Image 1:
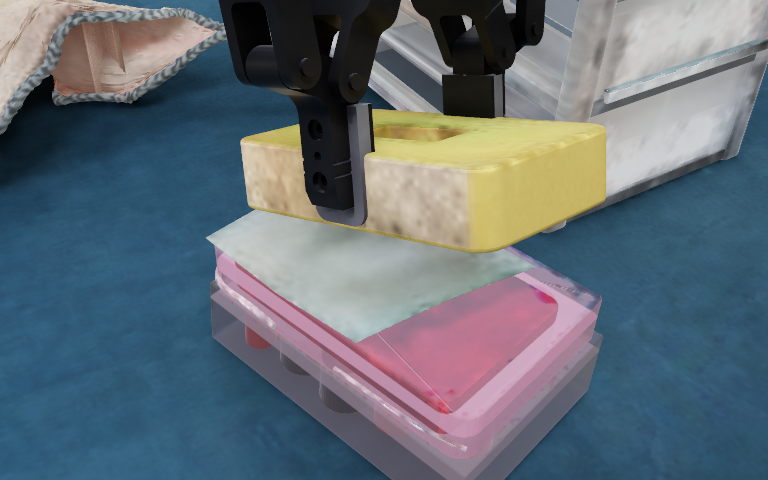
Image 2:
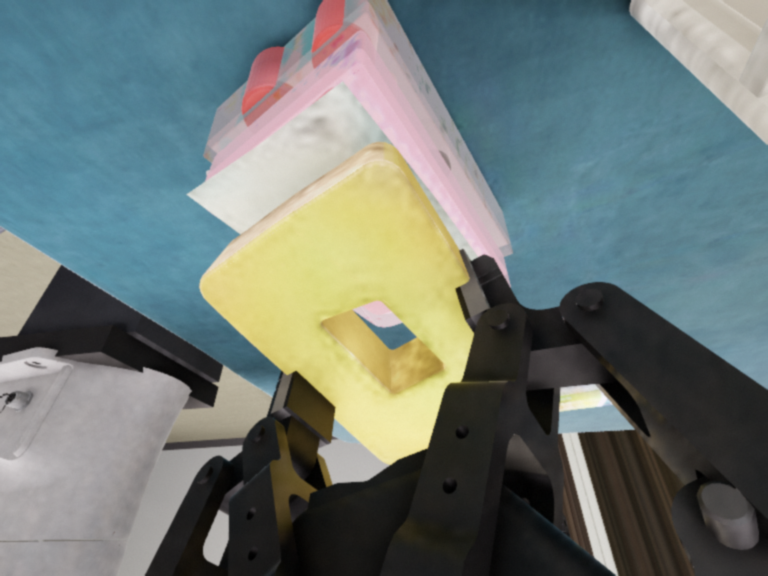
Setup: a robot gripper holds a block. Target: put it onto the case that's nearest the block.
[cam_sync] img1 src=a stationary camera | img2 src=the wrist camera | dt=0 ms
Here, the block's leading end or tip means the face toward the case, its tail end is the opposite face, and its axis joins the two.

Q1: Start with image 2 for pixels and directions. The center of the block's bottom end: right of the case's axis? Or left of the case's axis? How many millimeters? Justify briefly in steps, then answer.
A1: Leading end at (388, 311), case at (373, 250)
Gap along the axis ≈ 29.3 mm
Pushed straight on, it lands at (387, 252)
Its miss has a component of 13.7 px right
Scale that way ≈ 2.33 px/mm
Offset = 13.7 / 2.33 = 5.9 mm
Answer: right, 5.9 mm
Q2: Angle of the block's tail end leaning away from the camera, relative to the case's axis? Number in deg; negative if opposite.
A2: -24
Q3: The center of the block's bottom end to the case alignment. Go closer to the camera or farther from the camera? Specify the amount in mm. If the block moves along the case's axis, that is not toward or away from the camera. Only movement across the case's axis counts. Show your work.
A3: Image 2: leading end at (388, 311), case at (373, 250)
Image 1: leading end at (418, 203), case at (397, 266)
Let g be the gap along the axis, d the offset away from image 2's camera, and s the offset to the right in image 2
s ≈ 5.9 mm
In image 2 it looks 23.3 mm out along the axis: 0.77 g + 0.64 d - 0.02 s = 23.3
In image 1 it looks 22.1 mm out along the axis: 0.74 g - 0.64 d + 0.2 s = 22.1
Solving: g = 29.4 mm, d = 1.3 mm
Answer: closer, 1.3 mm
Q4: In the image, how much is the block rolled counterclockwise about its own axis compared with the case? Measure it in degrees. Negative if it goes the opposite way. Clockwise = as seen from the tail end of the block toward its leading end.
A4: -1
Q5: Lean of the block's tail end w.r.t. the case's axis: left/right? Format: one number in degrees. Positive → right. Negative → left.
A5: 0
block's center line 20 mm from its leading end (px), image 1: (414, 146)
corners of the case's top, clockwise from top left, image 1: (198, 239), (347, 152), (605, 295), (468, 428)
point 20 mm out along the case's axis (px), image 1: (399, 224)
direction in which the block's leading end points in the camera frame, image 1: [0.07, 0.95, 0.29]
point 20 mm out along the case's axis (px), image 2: (373, 289)
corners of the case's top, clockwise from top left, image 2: (180, 195), (360, 62), (512, 290), (379, 331)
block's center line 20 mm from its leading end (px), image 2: (389, 346)
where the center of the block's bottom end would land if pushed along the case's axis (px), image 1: (413, 267)
